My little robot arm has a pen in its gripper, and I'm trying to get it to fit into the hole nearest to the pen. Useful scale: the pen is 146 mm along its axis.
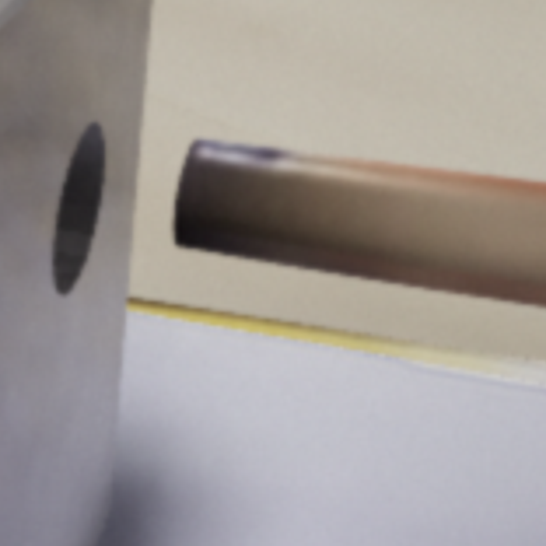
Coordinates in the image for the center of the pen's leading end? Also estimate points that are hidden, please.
(186, 192)
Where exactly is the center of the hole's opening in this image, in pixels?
(80, 209)
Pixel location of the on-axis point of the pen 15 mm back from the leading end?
(376, 219)
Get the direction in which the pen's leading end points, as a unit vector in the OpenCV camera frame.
[-0.94, -0.18, 0.27]
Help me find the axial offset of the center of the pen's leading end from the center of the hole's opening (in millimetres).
7.8
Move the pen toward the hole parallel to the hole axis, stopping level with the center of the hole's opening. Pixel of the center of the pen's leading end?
(93, 177)
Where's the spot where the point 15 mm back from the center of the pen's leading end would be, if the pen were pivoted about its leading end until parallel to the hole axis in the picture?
(375, 222)
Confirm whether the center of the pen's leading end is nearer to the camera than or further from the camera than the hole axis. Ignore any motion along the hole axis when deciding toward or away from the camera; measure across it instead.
Further
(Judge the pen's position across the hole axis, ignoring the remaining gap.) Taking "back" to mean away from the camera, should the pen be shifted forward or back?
forward
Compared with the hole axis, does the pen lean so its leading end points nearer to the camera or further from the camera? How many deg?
2° further
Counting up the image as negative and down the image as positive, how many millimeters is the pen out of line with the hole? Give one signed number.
-2.7 mm
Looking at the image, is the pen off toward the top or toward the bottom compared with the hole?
It's off toward the top of the image.
